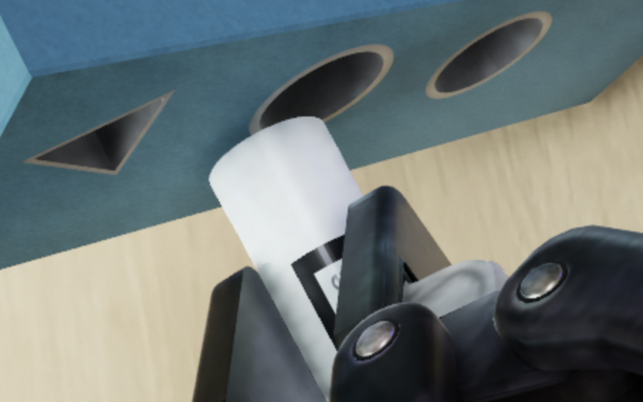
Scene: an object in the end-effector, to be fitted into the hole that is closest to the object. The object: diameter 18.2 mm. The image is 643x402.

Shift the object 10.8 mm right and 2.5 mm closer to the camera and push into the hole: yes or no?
Yes. It's already straight, so go ahead.
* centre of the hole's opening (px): [322, 94]
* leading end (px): [265, 150]
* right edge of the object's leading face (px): [322, 119]
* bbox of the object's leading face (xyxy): [207, 114, 322, 185]
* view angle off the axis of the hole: 70°
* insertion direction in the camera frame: [-0.48, -0.83, 0.29]
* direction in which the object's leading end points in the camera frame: [-0.46, -0.84, 0.30]
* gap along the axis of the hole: 2.3 mm
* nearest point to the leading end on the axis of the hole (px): [329, 107]
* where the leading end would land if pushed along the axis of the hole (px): [258, 137]
